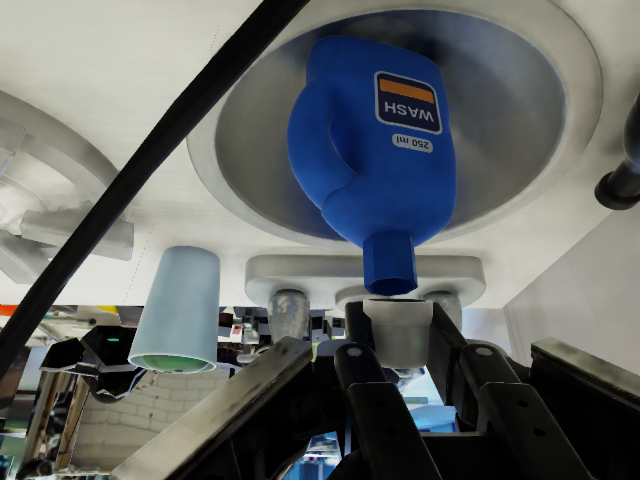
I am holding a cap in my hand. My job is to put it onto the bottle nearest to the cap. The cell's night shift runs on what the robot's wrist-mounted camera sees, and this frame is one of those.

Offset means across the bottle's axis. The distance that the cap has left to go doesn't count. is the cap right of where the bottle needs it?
yes
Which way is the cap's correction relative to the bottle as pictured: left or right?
Left
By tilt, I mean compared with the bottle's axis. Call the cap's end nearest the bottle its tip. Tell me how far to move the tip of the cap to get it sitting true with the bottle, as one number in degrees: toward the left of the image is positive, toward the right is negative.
4°
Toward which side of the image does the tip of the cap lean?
Right
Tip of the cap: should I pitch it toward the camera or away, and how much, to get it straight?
Away, 23°
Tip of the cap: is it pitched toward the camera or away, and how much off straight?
Toward, 23°
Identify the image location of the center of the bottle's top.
(391, 287)
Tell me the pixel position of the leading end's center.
(397, 300)
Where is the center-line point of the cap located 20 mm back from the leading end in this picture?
(397, 355)
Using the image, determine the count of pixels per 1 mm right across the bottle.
2.7
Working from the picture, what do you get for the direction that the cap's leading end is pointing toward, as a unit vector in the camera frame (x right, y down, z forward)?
[0.01, -1.00, 0.08]
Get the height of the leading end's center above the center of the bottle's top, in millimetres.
5.3 mm
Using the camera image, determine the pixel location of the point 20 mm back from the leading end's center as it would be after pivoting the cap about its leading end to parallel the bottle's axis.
(401, 354)
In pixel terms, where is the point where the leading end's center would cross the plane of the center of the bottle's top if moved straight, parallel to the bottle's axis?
(396, 286)
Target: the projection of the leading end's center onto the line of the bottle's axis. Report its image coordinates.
(392, 300)
